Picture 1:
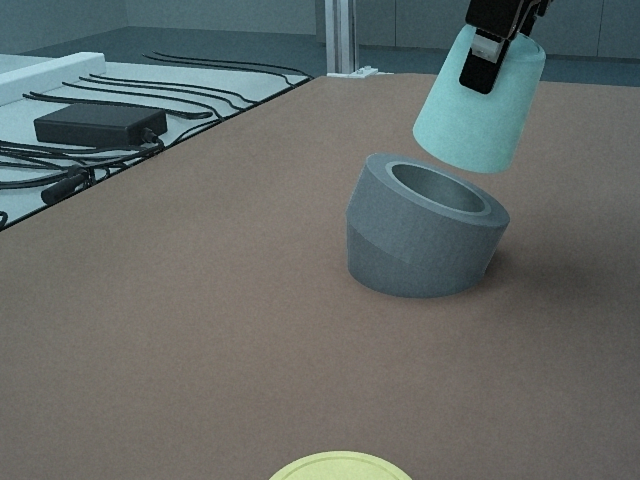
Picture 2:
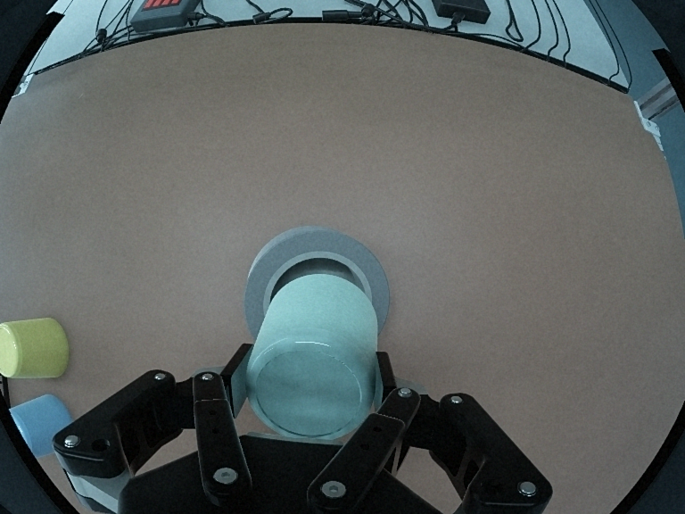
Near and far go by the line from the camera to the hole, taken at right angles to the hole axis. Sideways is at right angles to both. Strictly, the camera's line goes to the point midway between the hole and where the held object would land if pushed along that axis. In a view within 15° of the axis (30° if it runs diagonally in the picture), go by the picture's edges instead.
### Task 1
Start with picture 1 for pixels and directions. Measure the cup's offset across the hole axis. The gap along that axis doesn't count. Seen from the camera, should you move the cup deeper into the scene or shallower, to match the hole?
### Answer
Deeper
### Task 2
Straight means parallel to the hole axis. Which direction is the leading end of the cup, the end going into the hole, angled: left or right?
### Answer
right
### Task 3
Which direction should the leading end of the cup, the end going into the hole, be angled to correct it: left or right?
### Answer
left
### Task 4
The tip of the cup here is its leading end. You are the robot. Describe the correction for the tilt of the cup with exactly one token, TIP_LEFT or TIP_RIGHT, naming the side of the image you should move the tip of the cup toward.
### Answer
TIP_LEFT
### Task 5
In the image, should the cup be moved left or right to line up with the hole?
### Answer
Left
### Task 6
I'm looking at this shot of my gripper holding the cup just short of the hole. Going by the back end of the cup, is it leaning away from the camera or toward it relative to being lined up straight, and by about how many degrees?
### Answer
Toward the camera, 12.7°
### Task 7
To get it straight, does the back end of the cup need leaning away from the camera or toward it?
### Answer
Away from the camera
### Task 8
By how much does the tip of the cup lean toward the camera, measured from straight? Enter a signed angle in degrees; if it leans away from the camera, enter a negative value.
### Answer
-12.7°
